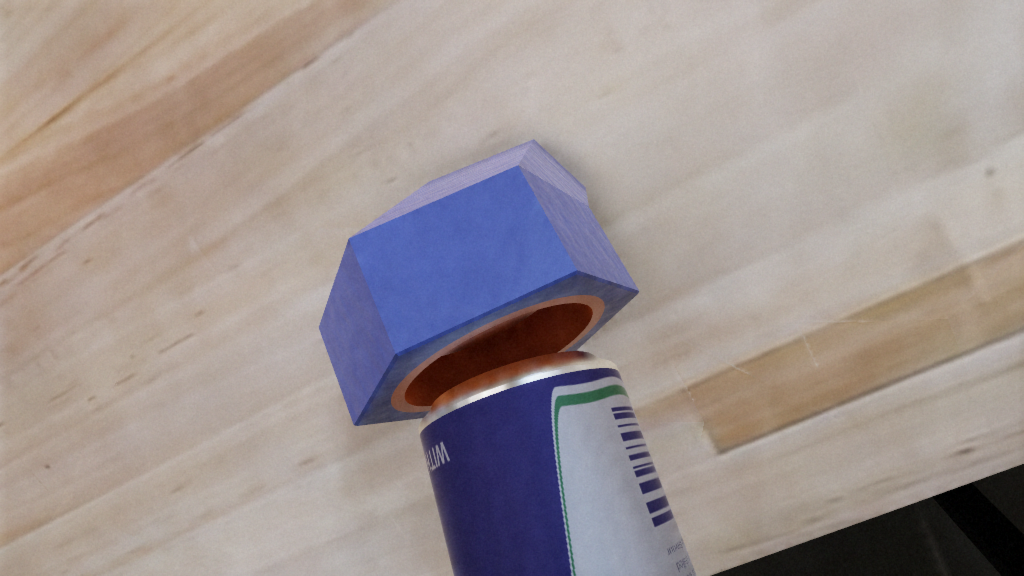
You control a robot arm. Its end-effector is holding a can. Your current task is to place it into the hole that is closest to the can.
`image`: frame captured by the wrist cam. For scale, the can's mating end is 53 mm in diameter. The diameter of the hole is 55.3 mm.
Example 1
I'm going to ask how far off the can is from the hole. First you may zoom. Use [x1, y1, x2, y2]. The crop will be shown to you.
[250, 146, 680, 576]
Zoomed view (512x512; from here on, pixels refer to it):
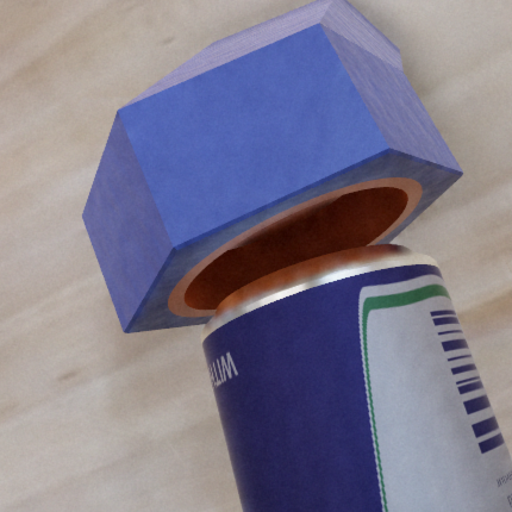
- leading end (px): [314, 282]
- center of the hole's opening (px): [299, 252]
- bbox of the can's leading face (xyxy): [212, 241, 413, 317]
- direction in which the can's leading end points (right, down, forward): [-0.29, -0.89, 0.36]
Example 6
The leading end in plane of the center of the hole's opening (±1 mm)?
no
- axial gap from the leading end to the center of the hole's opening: 8 mm
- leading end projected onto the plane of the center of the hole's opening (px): [298, 248]
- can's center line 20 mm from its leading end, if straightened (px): [355, 367]
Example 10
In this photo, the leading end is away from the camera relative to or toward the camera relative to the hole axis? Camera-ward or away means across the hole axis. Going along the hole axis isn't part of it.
toward
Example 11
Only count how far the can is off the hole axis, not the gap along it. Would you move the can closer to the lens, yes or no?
No
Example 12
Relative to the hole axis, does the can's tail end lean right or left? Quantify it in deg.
8 degrees left
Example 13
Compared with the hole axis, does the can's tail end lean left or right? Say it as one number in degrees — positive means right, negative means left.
-8
